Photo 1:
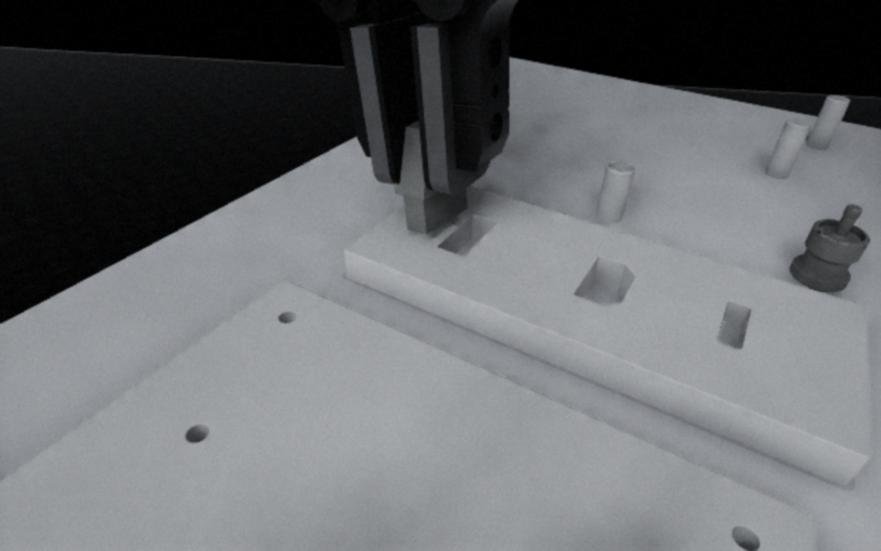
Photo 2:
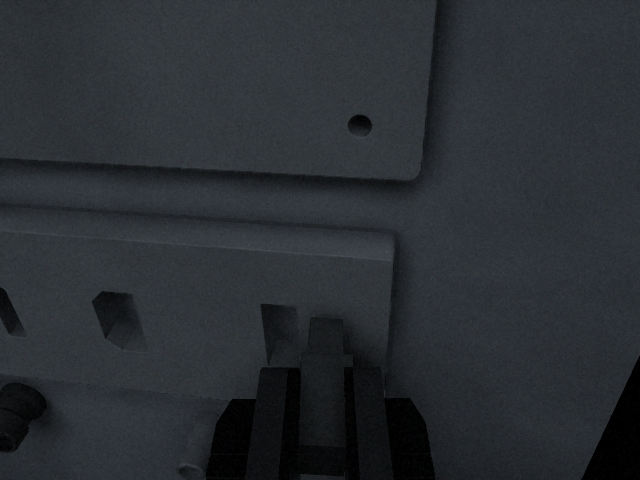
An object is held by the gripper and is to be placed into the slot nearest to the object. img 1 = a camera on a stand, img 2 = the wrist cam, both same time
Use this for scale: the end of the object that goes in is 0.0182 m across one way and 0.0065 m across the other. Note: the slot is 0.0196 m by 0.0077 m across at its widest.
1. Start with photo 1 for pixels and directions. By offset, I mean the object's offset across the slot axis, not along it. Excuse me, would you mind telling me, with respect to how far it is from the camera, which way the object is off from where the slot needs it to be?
Too far from the camera
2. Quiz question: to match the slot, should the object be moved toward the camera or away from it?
Toward it
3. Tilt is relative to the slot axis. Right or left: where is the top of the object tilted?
left
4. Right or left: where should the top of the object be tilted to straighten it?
right
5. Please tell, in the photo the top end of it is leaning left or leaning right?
left
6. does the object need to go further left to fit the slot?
no
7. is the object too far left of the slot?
yes
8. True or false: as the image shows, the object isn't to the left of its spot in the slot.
False
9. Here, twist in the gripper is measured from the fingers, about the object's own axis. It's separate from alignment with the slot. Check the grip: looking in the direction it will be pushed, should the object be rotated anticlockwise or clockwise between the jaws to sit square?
It should be rotated anticlockwise between the jaws.
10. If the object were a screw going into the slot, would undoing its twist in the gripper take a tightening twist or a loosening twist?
It would take a loosening twist of 6 degrees.
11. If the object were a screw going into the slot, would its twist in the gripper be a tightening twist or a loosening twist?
It would be a tightening twist of 6 degrees.
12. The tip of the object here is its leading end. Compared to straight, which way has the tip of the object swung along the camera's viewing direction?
Toward the camera
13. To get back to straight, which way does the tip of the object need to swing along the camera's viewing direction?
Away from the camera
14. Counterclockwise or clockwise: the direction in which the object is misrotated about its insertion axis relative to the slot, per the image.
clockwise
